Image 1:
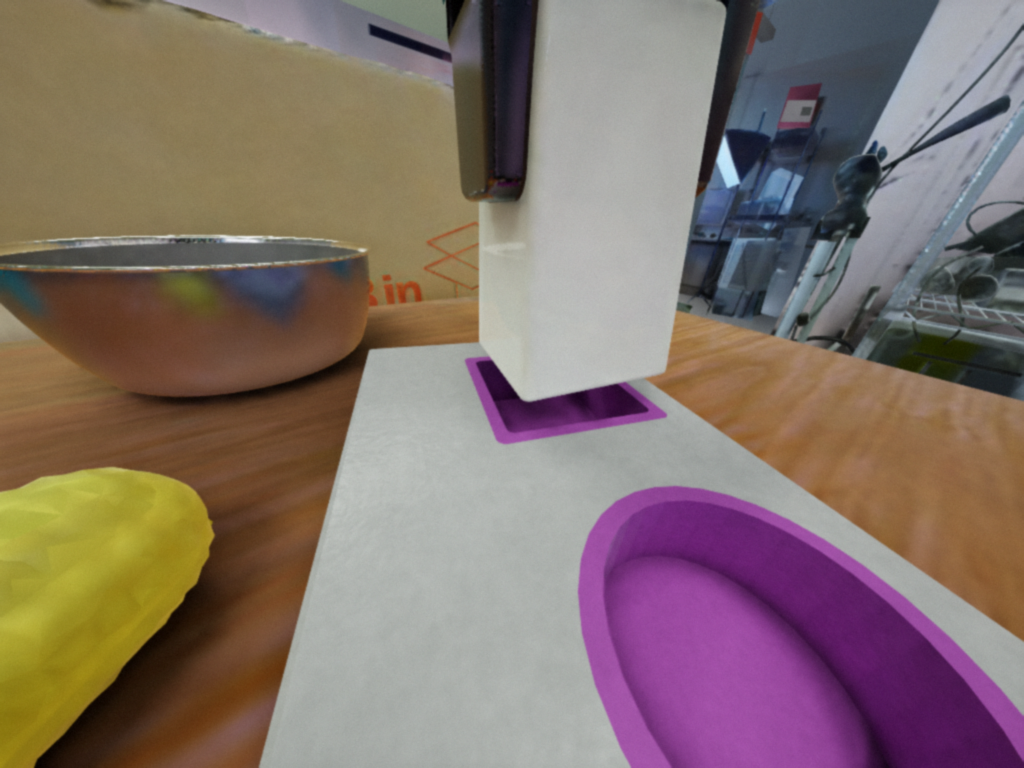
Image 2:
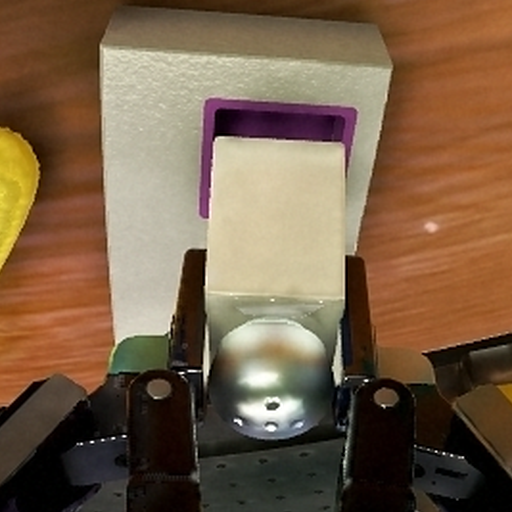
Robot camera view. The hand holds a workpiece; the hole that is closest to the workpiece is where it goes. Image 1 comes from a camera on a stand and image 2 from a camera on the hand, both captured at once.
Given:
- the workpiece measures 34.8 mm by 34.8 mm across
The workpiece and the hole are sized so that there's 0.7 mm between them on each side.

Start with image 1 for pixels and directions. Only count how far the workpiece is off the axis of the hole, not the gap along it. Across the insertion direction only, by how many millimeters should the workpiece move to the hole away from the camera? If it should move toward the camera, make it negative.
+2 mm
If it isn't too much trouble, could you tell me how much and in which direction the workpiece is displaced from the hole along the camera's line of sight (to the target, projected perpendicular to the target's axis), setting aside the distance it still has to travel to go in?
2 mm toward the camera
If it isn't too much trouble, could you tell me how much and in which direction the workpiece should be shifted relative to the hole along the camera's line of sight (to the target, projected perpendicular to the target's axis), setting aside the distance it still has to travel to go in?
2 mm away from the camera
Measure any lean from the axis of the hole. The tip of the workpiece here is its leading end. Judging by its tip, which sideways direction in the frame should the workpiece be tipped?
Left
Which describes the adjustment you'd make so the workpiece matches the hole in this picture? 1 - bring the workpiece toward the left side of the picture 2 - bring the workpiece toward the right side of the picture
1
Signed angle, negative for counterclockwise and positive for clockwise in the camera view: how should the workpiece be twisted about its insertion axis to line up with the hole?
2.6°
